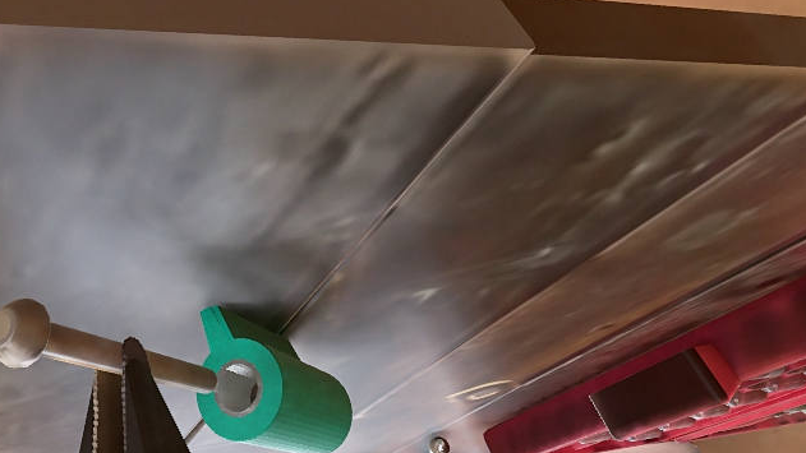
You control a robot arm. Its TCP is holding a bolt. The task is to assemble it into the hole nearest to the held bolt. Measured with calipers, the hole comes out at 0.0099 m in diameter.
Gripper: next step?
It's lined up and straight, so guide it straight in.
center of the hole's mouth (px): (237, 387)
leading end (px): (207, 381)
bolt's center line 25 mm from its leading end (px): (132, 361)
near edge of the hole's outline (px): (257, 394)
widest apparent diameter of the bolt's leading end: 26 px
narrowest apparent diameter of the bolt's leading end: 21 px
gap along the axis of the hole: 12.0 mm
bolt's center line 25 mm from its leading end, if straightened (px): (131, 357)
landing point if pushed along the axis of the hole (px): (236, 390)
